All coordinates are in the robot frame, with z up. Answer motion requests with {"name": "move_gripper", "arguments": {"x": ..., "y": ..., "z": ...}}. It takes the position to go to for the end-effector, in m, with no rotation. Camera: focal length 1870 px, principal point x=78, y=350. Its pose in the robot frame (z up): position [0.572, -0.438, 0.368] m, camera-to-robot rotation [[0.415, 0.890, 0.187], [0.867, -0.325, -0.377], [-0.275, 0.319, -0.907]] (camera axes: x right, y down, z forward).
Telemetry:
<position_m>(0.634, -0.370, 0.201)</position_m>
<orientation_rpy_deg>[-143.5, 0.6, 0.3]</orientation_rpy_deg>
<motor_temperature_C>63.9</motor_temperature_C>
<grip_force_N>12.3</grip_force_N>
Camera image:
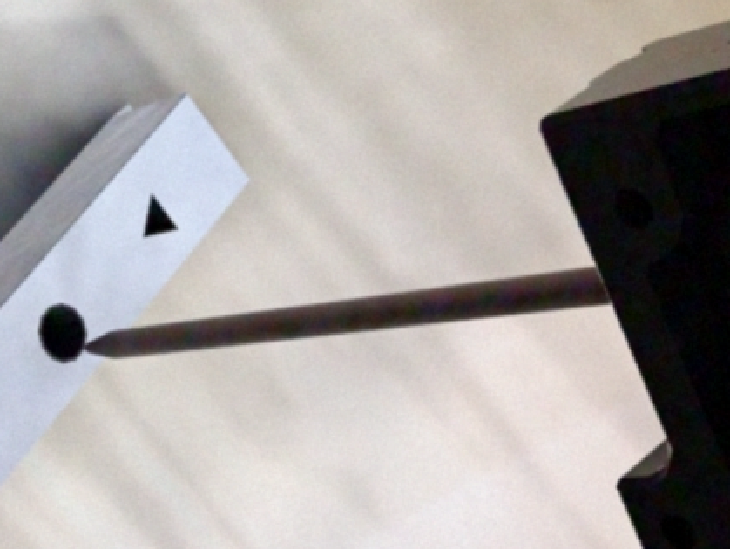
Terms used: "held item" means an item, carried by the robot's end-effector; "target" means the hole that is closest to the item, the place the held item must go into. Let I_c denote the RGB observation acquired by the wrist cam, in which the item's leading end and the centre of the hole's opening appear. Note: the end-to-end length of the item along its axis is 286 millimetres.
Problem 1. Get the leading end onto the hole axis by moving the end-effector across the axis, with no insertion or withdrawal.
{"name": "move_gripper", "arguments": {"x": 0.631, "y": -0.369, "z": 0.200}}

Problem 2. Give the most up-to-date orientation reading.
[-143.5, 0.6, 0.3]
